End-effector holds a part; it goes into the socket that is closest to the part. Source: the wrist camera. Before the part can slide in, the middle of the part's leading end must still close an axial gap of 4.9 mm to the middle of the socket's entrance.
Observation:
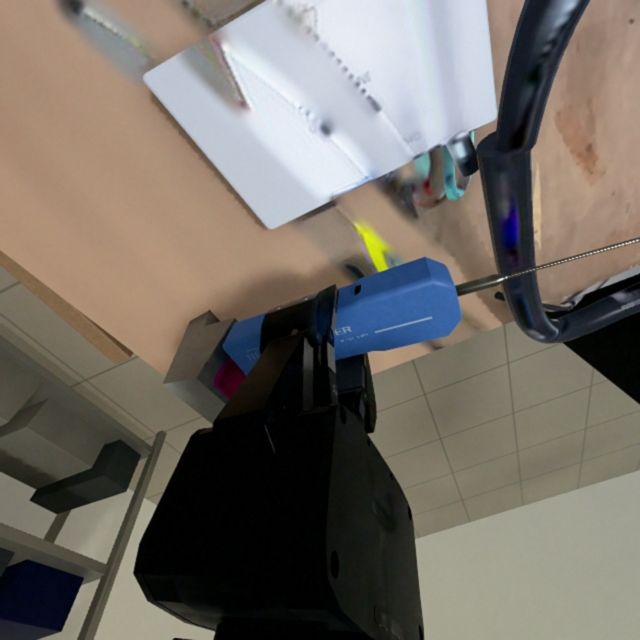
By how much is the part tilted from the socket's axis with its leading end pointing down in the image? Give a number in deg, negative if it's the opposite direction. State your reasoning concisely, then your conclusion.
Leading end at (241, 352)
50 mm back along its center line: (306, 333)
If it were straight, that would be at (302, 339)
The difference has a component of 5.7 px up in the image
At about 1.65 px/mm, that's 5.7 / 1.65 = 3.5 mm
Its back end leans asin(3.5 / 50) = 4° that way, so its leading end points down in the image
So: 4
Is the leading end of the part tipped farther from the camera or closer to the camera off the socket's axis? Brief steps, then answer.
If it were straight, the part would be seen about 46° from end-on
It's seen about 54° from end-on
Its back end leans 54 - 46 = 8° farther from the camera, so its leading end points closer to the camera
So: Closer
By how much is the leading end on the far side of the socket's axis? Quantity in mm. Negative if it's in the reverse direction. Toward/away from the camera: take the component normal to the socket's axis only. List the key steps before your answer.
Leading end at (241, 352), socket at (243, 383)
Gap along the axis ≈ 4.9 mm
Pushed straight in, it lands at (236, 353)
Its miss has a component of 2.9 px closer to the camera
Scale that way ≈ 1.08 px/mm
Offset = 2.9 / 1.08 = 2.7 mm
So: -2.7
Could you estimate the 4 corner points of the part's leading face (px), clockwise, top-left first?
(232, 323), (258, 356), (249, 380), (220, 347)
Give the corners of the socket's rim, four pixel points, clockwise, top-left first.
(235, 350), (265, 383), (251, 416), (216, 383)
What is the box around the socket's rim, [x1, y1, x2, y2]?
[216, 350, 265, 416]
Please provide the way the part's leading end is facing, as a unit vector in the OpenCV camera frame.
[-0.90, 0.26, 0.36]
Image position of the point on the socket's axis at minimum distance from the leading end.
(248, 382)
